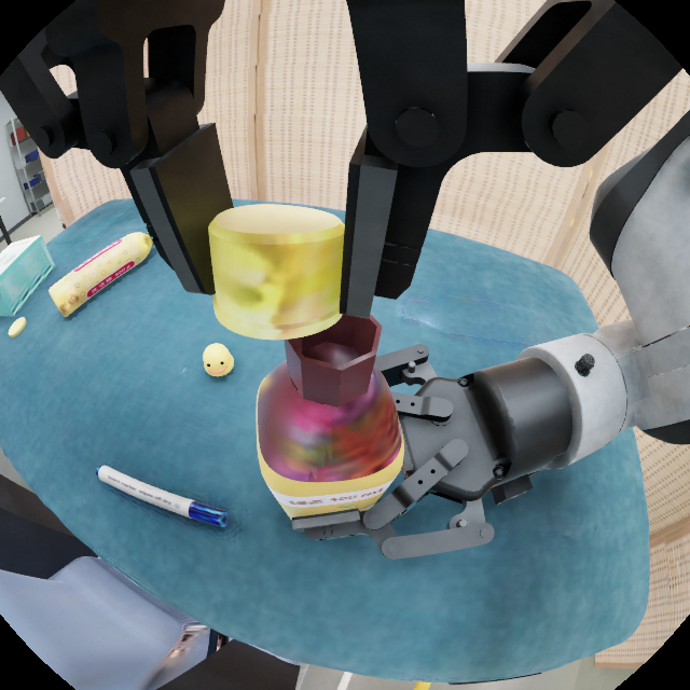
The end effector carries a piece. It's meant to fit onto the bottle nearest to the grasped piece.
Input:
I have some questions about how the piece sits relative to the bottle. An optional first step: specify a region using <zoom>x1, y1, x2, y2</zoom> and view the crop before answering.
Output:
<zoom>90, 120, 420, 450</zoom>
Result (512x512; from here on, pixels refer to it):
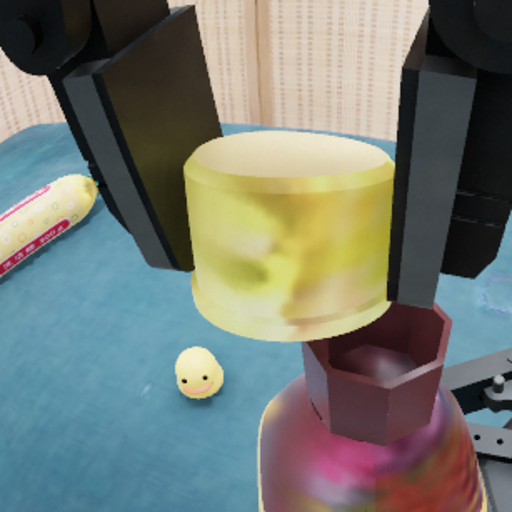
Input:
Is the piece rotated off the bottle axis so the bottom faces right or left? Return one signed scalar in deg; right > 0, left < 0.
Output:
-3
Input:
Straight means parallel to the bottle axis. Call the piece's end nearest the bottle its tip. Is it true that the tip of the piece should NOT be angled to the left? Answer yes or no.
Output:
yes
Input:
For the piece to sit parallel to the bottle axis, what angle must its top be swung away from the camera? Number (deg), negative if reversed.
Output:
-12
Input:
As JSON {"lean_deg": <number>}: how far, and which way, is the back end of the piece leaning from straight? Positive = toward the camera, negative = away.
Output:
{"lean_deg": -12}
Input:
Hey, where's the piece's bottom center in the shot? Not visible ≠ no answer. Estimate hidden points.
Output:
[292, 286]
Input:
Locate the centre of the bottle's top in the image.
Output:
[378, 326]
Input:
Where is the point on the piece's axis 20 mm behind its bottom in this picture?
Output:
[293, 167]
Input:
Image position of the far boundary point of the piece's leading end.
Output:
[297, 245]
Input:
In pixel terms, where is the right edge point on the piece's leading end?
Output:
[392, 288]
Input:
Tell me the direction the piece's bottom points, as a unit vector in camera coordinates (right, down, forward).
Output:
[-0.10, 0.80, 0.59]
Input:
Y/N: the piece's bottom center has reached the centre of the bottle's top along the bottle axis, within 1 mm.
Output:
No
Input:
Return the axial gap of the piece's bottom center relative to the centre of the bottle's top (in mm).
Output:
9 mm
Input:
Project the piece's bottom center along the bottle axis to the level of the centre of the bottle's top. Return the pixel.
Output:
[297, 325]
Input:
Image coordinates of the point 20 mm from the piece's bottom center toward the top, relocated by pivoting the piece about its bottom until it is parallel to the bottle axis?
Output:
[282, 178]
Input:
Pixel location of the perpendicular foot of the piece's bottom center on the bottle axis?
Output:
[380, 287]
